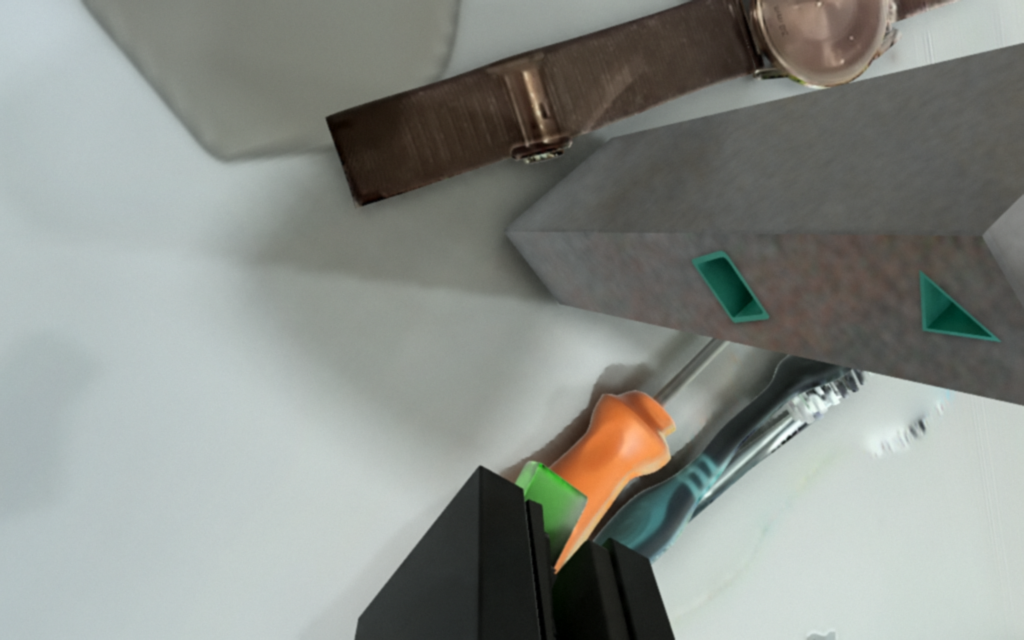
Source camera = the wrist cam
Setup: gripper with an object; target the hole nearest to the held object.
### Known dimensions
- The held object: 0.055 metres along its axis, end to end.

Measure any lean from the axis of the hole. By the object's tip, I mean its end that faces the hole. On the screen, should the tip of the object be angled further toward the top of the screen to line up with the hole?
No

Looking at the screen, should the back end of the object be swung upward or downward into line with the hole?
upward

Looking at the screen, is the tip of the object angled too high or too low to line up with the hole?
Too high

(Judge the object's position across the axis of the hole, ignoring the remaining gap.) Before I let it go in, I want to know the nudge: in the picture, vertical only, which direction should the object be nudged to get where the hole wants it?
Up

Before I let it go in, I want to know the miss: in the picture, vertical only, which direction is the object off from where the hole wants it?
Down

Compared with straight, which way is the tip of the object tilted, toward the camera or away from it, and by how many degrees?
Away from the camera, 2°
